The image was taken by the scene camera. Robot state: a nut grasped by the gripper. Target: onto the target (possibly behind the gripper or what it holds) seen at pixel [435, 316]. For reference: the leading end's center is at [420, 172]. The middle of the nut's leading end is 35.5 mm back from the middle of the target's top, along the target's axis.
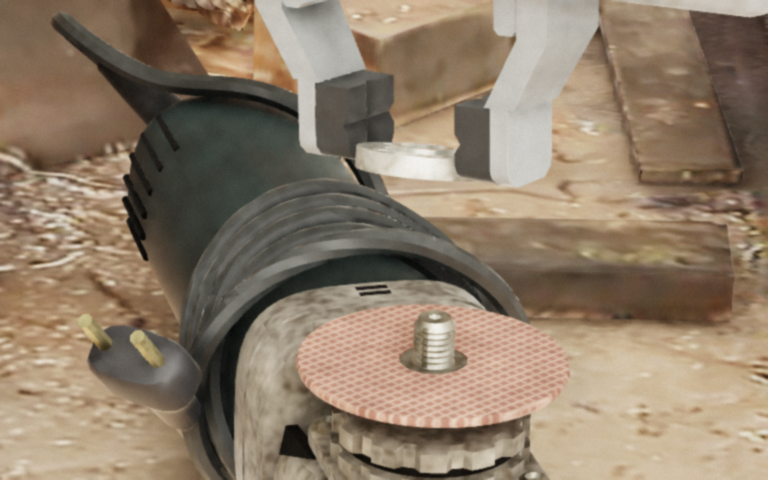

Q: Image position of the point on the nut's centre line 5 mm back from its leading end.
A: [422, 150]

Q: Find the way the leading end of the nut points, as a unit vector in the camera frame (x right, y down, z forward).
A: [-0.09, 0.99, 0.13]

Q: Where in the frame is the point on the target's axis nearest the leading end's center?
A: [440, 174]

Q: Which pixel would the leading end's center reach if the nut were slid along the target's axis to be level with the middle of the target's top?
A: [415, 315]

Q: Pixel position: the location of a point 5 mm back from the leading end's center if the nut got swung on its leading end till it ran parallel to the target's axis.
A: [421, 151]

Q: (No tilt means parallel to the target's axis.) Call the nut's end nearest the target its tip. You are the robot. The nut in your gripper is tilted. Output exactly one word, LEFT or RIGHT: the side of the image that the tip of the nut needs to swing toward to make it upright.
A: RIGHT

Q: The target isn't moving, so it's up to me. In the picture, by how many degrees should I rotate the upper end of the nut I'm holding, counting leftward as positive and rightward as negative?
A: 3.1°

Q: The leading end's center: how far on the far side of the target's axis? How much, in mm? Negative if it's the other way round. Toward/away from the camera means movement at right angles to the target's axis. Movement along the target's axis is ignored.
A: 0.6

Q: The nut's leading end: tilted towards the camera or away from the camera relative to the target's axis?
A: Towards

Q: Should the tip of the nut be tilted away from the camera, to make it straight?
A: Yes
